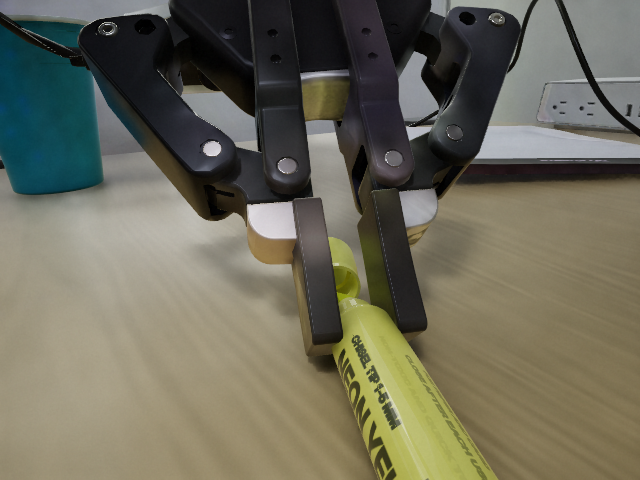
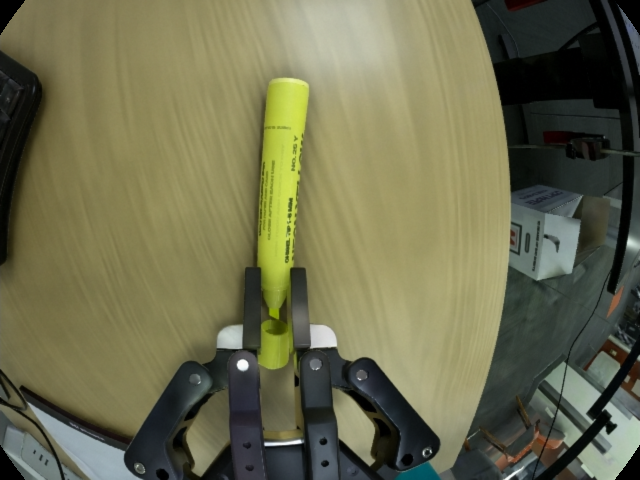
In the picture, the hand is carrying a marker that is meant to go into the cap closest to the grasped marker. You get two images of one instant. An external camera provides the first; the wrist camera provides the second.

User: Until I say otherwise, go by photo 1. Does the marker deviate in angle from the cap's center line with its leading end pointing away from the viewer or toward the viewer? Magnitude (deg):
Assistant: Toward, 2 degrees
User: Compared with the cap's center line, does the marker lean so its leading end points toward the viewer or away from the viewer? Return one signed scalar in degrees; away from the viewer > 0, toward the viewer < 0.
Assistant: -2
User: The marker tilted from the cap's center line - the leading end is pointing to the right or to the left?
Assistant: Left
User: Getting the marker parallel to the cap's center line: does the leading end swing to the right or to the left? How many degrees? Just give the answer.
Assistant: Right, 3 degrees
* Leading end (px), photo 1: (339, 296)
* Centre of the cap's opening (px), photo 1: (336, 288)
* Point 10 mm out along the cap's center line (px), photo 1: (341, 302)
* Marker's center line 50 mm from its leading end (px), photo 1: (394, 408)
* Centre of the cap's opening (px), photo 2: (274, 327)
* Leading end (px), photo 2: (275, 318)
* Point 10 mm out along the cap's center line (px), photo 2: (276, 311)
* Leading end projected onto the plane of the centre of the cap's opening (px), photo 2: (275, 327)
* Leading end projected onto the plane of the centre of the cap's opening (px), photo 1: (336, 288)
